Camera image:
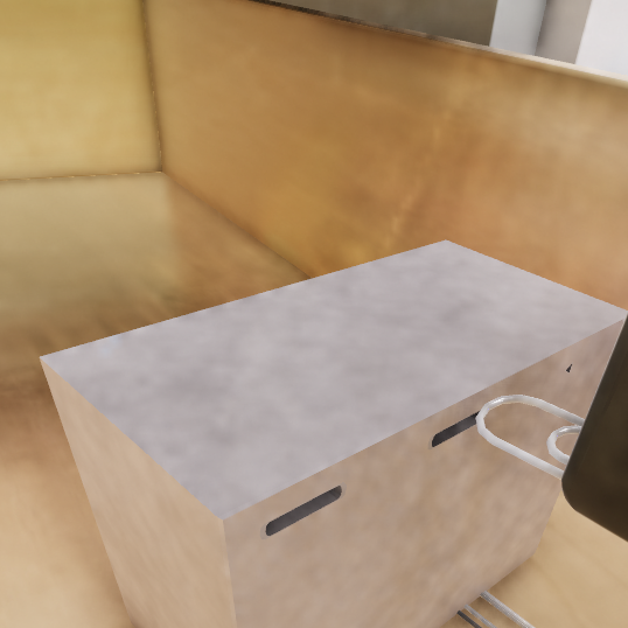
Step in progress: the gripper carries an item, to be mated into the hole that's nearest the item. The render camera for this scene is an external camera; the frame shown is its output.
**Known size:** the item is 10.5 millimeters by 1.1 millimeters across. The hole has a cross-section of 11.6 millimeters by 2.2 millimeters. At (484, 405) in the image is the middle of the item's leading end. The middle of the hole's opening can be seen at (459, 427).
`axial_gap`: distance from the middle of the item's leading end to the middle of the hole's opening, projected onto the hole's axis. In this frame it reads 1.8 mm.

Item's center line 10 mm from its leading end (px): (546, 435)
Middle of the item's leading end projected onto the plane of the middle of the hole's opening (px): (473, 400)
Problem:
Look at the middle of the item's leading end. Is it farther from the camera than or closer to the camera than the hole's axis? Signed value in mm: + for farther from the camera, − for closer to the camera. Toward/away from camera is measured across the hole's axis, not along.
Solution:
-0.3
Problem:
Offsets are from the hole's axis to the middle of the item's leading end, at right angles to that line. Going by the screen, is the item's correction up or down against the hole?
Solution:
The correction is down on the screen.
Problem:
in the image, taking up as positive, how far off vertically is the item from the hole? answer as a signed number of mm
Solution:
+4.1 mm
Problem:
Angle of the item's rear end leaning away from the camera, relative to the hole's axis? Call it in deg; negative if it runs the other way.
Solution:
-1
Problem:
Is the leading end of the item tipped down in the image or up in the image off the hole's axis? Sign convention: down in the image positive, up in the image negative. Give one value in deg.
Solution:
+2
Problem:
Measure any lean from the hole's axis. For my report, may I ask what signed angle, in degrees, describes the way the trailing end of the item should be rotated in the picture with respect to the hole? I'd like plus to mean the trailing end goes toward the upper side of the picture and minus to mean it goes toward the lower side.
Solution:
-2°
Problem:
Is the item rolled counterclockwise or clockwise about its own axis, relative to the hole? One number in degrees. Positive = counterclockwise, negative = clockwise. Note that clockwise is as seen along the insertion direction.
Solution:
+12
